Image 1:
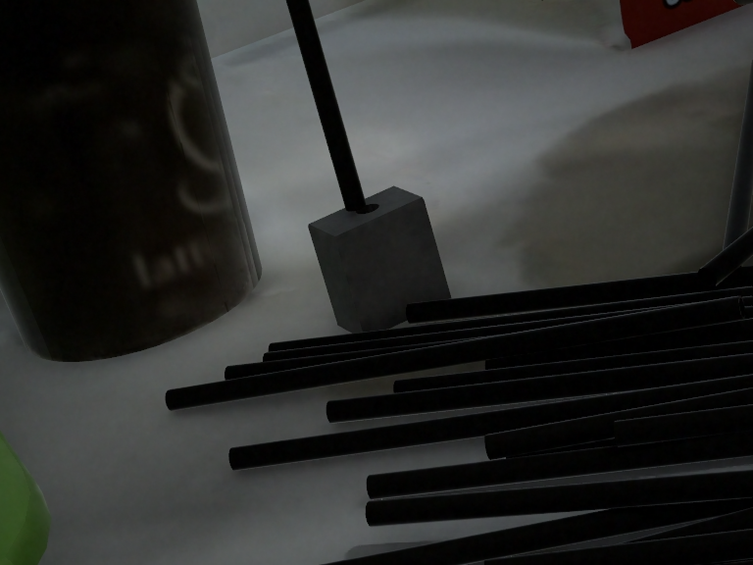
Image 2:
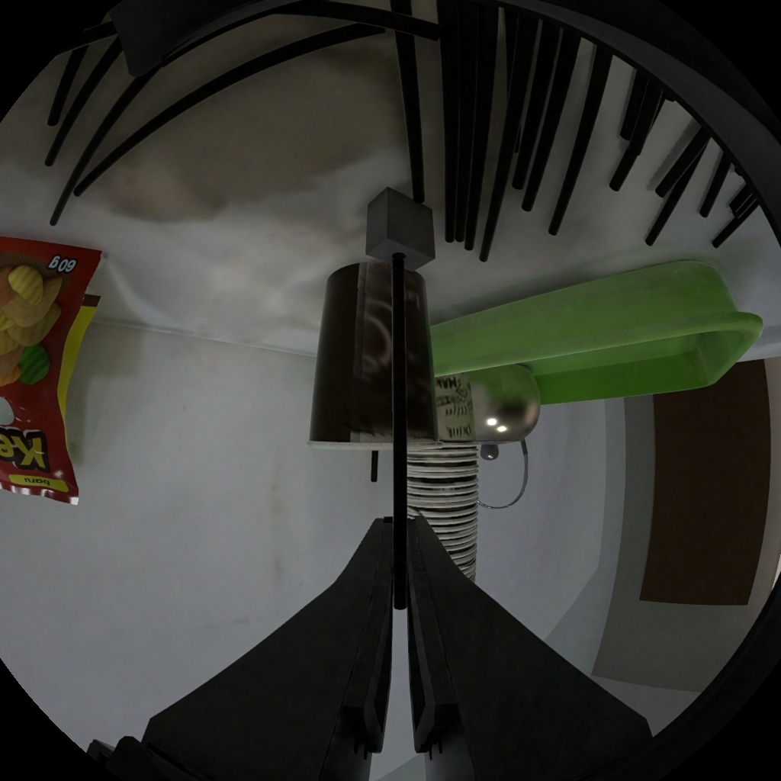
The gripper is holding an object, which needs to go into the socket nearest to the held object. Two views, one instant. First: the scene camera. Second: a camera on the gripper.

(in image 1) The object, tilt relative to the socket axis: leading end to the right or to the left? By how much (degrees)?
0°

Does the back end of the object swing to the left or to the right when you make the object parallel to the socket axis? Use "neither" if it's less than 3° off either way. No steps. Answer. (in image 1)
neither

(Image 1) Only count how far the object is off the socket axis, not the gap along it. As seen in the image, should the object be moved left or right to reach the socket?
Right

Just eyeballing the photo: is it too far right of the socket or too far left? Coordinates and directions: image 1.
It's too far left.

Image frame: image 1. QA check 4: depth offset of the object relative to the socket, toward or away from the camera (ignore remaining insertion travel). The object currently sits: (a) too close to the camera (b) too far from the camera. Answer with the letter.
b

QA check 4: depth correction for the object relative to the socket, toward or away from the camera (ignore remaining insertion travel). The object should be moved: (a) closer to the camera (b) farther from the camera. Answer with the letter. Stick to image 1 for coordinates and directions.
a
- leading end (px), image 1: (356, 206)
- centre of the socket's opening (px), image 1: (367, 208)
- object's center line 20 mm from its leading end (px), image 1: (330, 115)
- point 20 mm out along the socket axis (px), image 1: (340, 116)
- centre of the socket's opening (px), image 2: (398, 256)
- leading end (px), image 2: (397, 261)
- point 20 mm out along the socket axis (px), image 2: (399, 309)
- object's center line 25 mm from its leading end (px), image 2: (398, 328)
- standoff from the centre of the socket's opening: 0.5 mm
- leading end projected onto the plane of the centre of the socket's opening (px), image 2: (397, 259)
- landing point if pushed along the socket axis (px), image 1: (356, 209)
